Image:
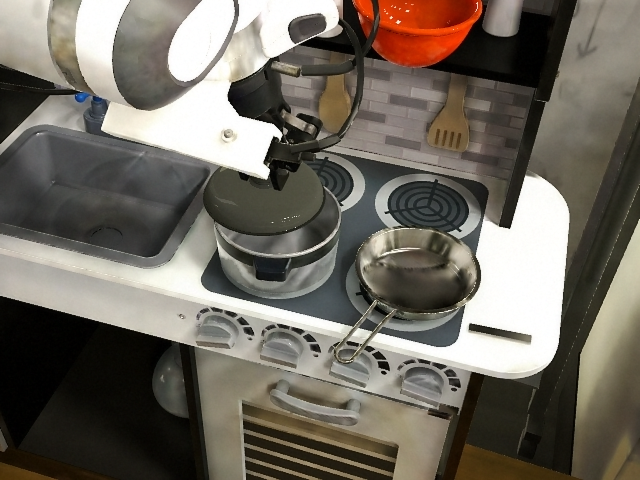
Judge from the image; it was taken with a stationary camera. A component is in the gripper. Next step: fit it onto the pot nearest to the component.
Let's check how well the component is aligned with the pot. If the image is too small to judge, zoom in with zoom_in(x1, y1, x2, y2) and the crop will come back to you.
zoom_in(80, 40, 370, 330)
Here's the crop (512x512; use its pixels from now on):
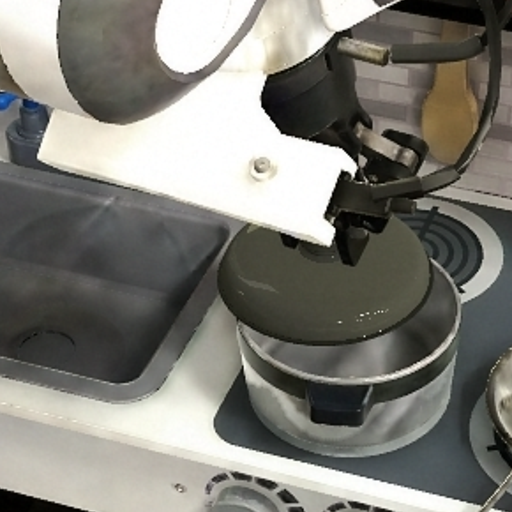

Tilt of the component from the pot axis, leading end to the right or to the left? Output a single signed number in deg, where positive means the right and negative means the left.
0

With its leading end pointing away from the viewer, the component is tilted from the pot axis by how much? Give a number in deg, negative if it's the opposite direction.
-1

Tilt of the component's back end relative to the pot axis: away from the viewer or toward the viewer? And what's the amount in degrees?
Away, 1 deg

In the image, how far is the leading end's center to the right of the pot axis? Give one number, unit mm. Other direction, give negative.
-12.9

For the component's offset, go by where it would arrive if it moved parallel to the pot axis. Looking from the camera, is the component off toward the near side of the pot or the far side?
Far side

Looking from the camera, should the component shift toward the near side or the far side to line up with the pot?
Near side
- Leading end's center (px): (326, 276)
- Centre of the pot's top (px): (349, 303)
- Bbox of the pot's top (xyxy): [236, 233, 461, 381]
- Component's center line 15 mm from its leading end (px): (325, 255)
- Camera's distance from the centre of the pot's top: 76.5 cm
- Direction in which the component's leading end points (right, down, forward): [-0.03, 0.74, 0.67]
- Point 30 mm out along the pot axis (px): (349, 261)
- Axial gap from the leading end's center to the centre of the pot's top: 1.9 mm
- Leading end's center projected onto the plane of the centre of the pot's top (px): (326, 279)
